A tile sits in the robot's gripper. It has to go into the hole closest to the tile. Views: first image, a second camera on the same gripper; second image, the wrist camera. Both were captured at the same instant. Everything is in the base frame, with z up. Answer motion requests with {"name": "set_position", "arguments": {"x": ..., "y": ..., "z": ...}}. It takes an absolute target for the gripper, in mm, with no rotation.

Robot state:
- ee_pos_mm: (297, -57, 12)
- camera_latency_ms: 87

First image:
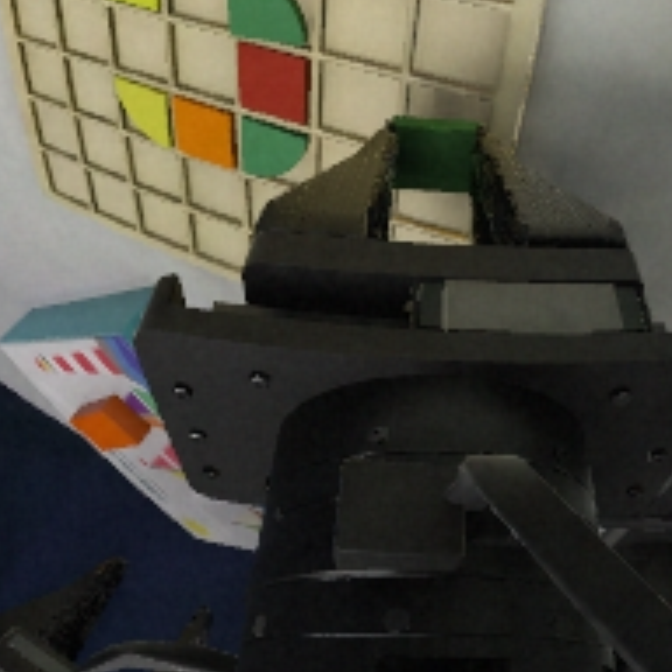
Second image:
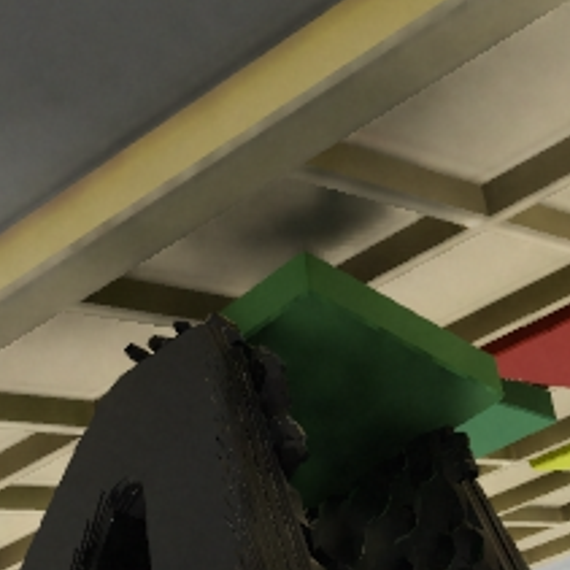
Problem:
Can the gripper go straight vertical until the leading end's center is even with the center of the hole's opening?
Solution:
{"name": "set_position", "arguments": {"x": 297, "y": -57, "z": 0}}
